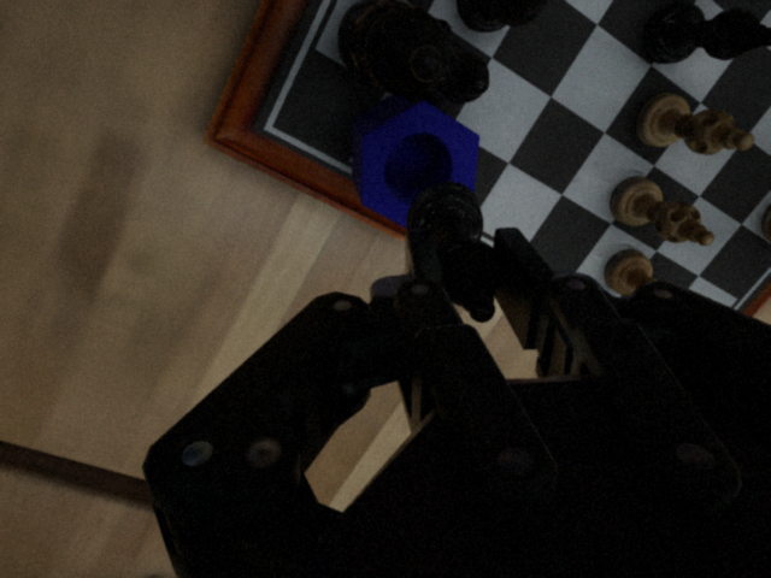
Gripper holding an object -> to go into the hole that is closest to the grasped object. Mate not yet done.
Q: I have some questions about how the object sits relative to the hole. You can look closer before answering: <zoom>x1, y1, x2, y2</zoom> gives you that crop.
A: <zoom>330, 80, 600, 350</zoom>
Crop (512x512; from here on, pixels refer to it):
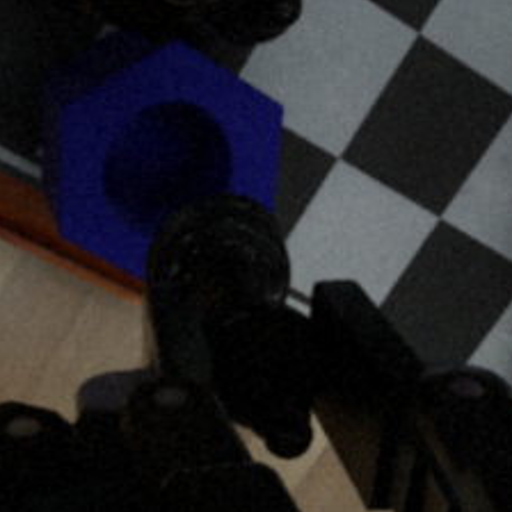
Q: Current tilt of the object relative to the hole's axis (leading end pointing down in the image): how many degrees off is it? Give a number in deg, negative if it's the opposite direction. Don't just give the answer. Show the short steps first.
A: Leading end at [218, 265]
50 mm back along its center line: [265, 381]
If it were straight, that would be at [296, 369]
The difference has a component of 10.2 px down in the image
At about 5.78 px/mm, that's 10.2 / 5.78 = 1.8 mm
Its rear end leans asin(1.8 / 50) = 2° that way, so its leading end points up in the image
So: -2
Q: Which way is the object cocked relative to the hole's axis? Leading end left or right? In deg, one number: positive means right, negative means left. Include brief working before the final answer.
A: Leading end at [218, 265]
50 mm back along its center line: [265, 381]
If it were straight, that would be at [296, 369]
The difference has a component of 29.6 px left
At about 6.21 px/mm, that's 29.6 / 6.21 = 4.8 mm
Its rear end leans asin(4.8 / 50) = 6° that way, so its leading end points right
So: 6
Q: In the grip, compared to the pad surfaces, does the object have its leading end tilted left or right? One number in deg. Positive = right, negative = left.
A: 1
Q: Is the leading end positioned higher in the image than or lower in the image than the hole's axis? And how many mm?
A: 7.5 mm lower
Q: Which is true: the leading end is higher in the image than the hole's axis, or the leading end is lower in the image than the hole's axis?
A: Lower
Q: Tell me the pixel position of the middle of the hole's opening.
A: [170, 172]
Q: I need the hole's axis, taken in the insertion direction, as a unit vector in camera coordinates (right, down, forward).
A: [-0.14, -0.44, 0.88]
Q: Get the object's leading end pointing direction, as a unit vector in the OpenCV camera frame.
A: [-0.05, -0.48, 0.88]
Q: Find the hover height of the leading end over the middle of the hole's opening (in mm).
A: 45.3
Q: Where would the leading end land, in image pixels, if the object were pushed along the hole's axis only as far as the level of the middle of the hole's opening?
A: [172, 203]
